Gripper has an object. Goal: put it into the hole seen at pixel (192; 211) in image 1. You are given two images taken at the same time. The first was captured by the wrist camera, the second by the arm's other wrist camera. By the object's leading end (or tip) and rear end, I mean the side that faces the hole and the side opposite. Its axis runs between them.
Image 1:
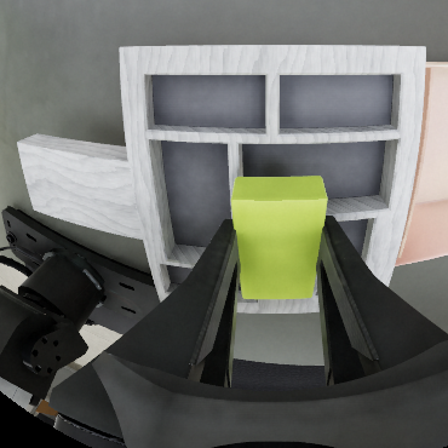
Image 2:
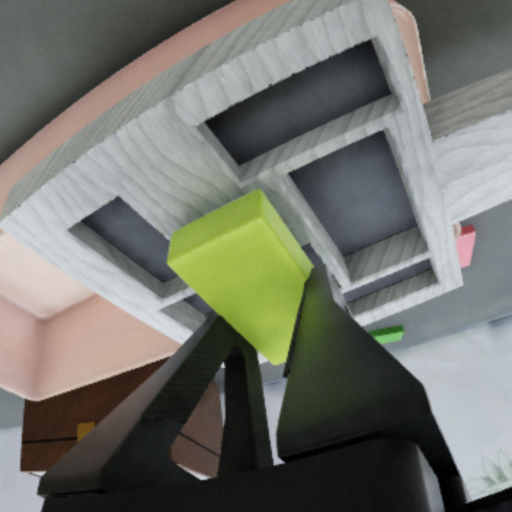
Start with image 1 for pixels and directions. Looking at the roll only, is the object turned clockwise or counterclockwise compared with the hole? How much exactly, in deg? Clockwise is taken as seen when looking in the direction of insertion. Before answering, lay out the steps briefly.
Across its leading end, its midline runs from (239, 234) to (315, 233)
Matched to the hole, that would run from (239, 234) to (315, 234)
So it's rolled about 1° counterclockwise
Final answer: Counterclockwise, 1 deg
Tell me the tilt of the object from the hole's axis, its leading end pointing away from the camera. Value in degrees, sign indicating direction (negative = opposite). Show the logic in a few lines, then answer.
If it were straight, the object would be seen about 38° from end-on
It's seen about 47° from end-on
Its rear end leans 47 - 38 = 9° away from the camera, so its leading end points towards the camera
Final answer: -9
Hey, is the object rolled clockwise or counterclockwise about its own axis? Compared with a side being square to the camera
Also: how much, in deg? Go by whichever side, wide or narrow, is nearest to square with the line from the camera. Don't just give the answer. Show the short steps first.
Across its leading end, its midline runs from (239, 234) to (315, 233)
Square to the camera, that would run from (239, 235) to (315, 233)
So it's rolled about 1° clockwise
Final answer: Clockwise, 1 deg
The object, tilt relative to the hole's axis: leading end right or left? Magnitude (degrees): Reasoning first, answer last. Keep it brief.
Leading end at (277, 235)
10 mm back along its center line: (278, 254)
If it were straight, that would be at (278, 251)
The difference has a component of 1.2 px right
At about 2.82 px/mm, that's 1.2 / 2.82 = 0.4 mm
Its rear end leans asin(0.4 / 10) = 2° that way, so its leading end points left
Final answer: Left, 2 deg
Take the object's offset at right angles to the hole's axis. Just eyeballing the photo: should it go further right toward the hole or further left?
It should go further left.
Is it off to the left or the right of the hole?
right
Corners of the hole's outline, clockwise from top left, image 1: (146, 138), (228, 143), (235, 268), (165, 260)
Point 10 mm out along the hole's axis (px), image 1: (185, 224)
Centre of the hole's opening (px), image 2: (368, 221)
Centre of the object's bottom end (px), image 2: (266, 274)
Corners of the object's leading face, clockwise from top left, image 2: (170, 231), (259, 185), (344, 309), (271, 337)
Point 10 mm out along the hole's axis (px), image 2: (377, 245)
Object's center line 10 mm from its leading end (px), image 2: (268, 299)
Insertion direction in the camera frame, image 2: [-0.17, -0.79, 0.59]
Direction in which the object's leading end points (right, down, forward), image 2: [-0.09, -0.70, 0.71]
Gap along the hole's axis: 7.3 mm
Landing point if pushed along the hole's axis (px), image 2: (263, 256)
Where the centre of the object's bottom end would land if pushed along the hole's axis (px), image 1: (277, 224)
